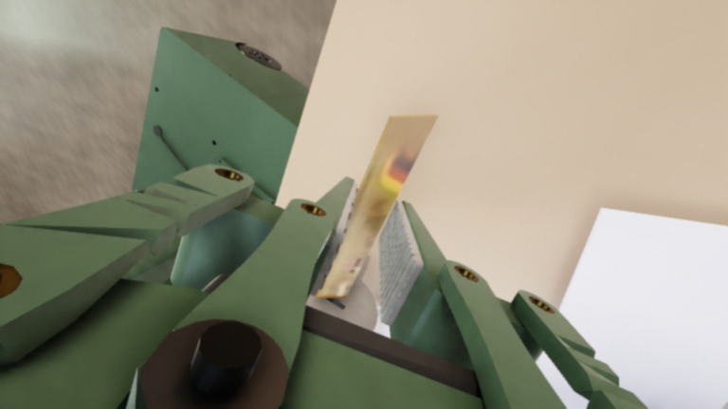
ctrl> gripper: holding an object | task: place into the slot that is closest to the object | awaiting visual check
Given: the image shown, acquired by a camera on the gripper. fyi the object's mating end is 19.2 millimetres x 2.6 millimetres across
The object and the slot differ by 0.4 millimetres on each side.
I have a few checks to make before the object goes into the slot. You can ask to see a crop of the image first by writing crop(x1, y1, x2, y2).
crop(270, 200, 410, 340)
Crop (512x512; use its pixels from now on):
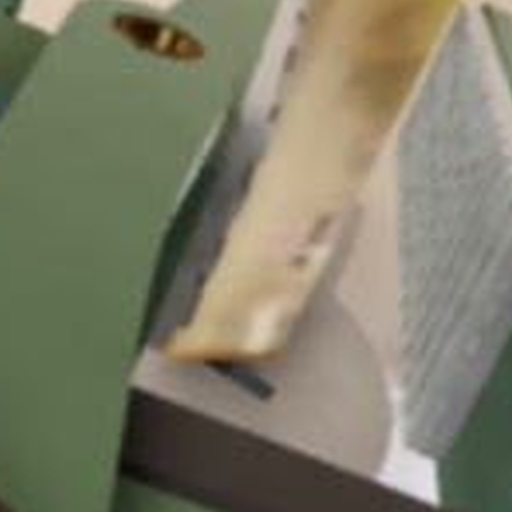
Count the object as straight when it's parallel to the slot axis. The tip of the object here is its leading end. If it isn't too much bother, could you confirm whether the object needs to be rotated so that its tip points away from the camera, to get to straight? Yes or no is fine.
Yes
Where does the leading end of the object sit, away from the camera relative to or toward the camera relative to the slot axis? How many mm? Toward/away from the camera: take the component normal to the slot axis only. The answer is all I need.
0.0 mm
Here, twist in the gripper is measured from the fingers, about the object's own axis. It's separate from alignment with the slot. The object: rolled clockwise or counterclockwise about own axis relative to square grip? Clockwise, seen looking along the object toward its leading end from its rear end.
counterclockwise
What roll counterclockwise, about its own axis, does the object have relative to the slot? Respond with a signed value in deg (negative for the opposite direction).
+40.8
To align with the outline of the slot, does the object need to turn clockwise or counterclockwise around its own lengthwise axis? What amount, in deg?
clockwise, 40.8 degrees
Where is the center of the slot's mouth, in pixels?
(216, 360)
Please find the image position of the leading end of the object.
(216, 356)
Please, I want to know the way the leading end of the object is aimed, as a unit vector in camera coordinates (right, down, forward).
[-0.38, 0.85, 0.36]
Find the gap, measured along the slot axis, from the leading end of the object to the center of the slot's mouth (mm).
0.7 mm
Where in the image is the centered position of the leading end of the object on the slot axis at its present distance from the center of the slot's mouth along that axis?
(217, 357)
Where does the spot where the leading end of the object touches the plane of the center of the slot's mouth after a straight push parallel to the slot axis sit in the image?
(214, 359)
